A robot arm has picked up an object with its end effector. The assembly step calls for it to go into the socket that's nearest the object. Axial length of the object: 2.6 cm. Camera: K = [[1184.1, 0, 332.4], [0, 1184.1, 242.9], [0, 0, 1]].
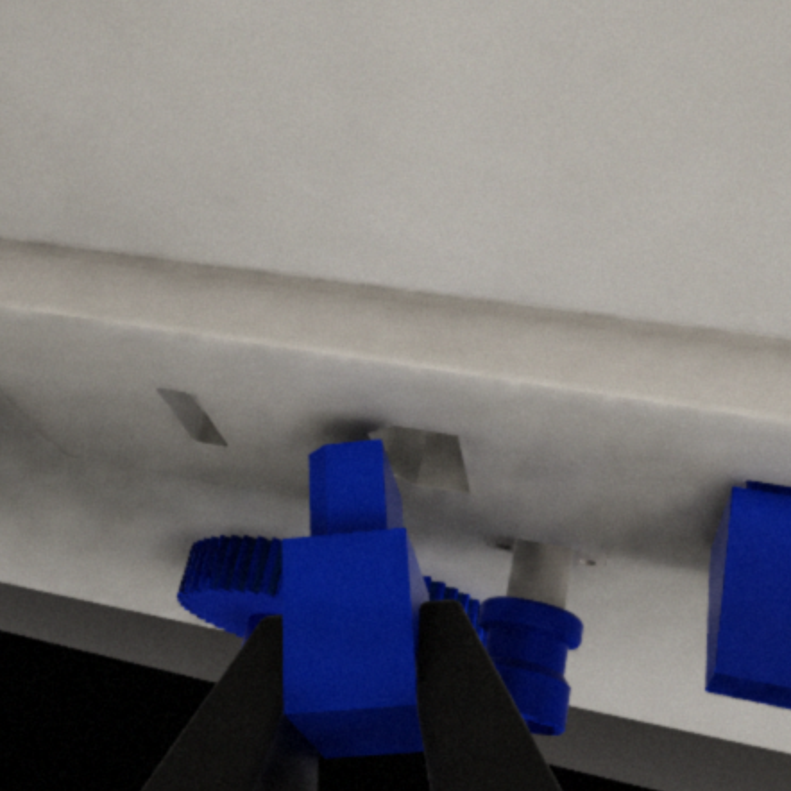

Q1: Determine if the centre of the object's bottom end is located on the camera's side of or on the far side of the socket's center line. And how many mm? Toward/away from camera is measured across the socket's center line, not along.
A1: Camera's side, 4.4 mm
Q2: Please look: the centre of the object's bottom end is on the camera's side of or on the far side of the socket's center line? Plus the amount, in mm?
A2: Camera's side, 4.4 mm
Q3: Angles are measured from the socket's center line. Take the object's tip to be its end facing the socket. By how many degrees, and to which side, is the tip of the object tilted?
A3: 15° to the left
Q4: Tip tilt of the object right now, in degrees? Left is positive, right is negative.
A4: +15°
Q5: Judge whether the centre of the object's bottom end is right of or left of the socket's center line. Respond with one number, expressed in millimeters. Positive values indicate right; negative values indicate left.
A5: -6.4
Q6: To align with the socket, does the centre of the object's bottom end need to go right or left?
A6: Right
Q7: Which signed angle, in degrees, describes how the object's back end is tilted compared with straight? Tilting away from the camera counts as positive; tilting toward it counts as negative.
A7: -6°
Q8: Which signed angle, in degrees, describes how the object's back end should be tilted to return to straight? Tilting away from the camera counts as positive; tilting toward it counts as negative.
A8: +6°
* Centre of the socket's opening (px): (419, 460)
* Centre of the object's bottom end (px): (355, 473)
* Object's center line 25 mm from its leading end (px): (366, 719)
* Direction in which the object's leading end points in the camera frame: [-0.03, -0.83, 0.56]
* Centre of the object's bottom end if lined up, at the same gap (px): (410, 499)
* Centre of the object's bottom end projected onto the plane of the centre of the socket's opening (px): (365, 433)
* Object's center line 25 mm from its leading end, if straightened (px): (298, 716)
